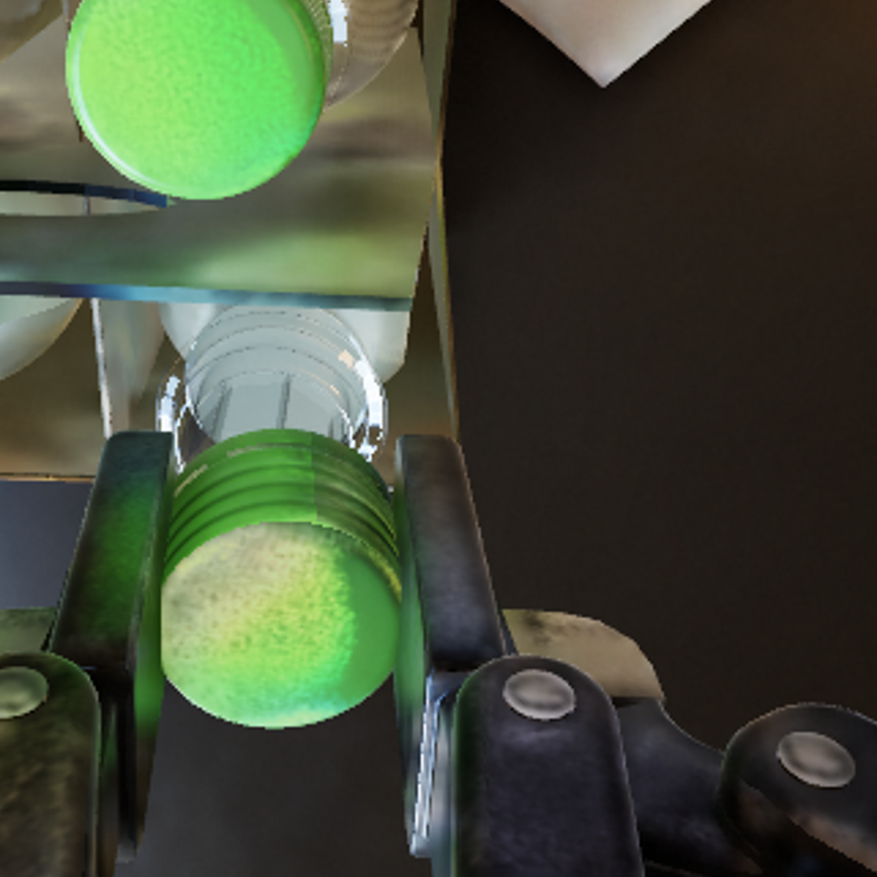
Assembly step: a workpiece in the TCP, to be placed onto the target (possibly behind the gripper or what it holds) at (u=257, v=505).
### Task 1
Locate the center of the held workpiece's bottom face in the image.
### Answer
(278, 528)
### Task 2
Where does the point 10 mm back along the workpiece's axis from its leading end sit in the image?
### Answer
(280, 584)
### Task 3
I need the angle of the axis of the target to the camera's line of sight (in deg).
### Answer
32
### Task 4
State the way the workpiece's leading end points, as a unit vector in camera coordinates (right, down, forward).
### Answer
[-0.09, -0.41, 0.91]
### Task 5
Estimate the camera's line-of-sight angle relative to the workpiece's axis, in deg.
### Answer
35
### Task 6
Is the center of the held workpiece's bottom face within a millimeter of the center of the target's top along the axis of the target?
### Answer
No
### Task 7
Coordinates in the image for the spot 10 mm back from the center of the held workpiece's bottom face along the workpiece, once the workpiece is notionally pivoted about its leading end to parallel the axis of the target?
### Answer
(271, 582)
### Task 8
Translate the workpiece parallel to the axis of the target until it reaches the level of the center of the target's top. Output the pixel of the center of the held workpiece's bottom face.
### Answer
(281, 504)
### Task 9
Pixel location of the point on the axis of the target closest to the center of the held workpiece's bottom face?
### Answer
(253, 529)
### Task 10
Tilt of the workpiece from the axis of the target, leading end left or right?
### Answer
Left
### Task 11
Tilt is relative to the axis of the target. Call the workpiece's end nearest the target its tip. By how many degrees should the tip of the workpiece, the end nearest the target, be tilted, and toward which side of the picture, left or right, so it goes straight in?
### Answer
5° to the right
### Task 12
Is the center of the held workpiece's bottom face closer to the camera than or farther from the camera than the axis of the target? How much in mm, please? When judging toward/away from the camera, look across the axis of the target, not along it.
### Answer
1 mm closer
